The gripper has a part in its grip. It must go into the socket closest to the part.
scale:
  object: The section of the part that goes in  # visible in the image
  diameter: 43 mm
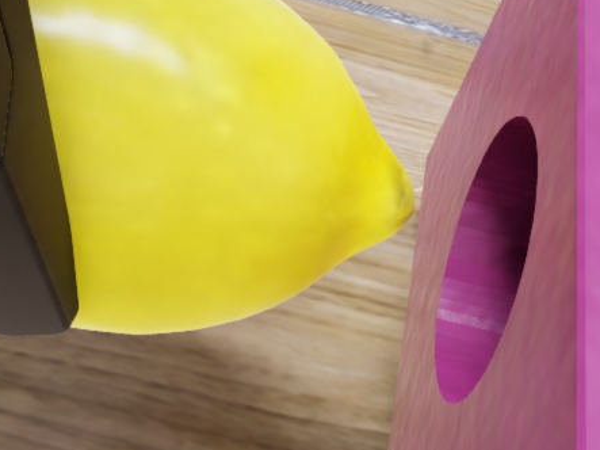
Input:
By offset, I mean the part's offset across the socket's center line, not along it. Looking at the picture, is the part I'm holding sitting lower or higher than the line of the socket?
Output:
higher
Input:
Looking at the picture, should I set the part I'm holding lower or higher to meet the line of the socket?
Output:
lower
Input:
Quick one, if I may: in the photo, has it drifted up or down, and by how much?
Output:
Up, 5.1 mm
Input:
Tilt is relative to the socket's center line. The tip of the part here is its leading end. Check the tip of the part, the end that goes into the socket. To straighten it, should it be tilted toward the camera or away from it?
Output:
Away from it
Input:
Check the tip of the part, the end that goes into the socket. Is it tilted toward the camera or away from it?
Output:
Toward the camera
